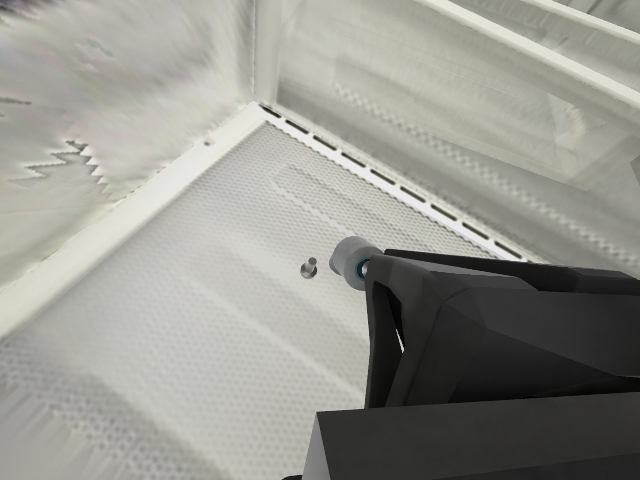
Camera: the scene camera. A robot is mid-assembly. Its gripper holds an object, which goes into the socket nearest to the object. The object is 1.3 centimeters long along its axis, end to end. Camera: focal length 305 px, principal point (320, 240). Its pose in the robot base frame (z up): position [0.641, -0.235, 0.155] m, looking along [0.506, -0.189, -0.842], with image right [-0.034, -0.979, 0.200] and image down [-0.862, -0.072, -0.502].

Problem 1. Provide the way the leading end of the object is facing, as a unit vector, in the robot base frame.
[0.30, 0.05, -0.95]
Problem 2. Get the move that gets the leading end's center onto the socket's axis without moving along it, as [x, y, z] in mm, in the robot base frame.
[0.1, 0.2, 0.1]
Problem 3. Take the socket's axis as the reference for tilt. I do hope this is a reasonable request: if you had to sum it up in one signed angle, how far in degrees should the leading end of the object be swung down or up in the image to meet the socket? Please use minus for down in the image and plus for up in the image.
+27°
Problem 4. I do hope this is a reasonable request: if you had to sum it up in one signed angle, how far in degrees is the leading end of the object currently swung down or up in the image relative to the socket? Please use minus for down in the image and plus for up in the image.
-27°
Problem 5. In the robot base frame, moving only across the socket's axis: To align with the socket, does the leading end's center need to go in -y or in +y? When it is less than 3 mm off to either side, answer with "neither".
neither
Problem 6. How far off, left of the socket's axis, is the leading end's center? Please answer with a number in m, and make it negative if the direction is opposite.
-0.0002
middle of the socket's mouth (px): (366, 269)
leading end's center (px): (368, 271)
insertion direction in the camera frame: [-0.21, -0.24, 0.95]
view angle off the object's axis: 25°
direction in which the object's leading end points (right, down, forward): [-0.25, 0.22, 0.94]
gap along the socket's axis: 0.0023 m
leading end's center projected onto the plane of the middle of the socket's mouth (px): (367, 269)
